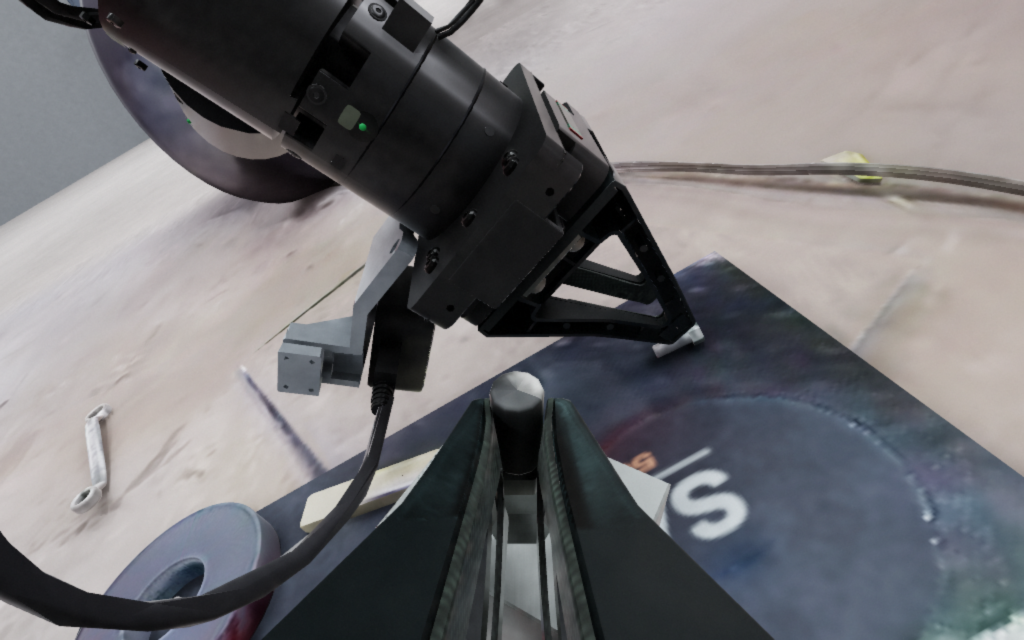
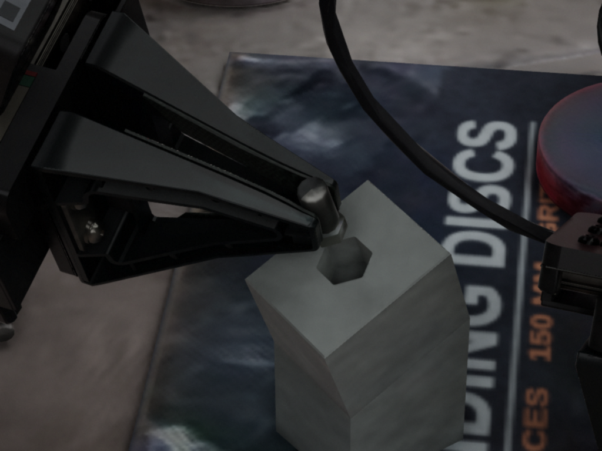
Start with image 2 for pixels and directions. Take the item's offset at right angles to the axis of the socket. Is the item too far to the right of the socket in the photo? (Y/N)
N
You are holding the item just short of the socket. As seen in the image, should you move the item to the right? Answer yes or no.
Yes
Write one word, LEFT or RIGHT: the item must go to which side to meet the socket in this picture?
RIGHT
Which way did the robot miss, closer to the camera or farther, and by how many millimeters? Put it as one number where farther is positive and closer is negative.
+1 mm
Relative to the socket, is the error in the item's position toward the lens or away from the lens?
Away from the lens
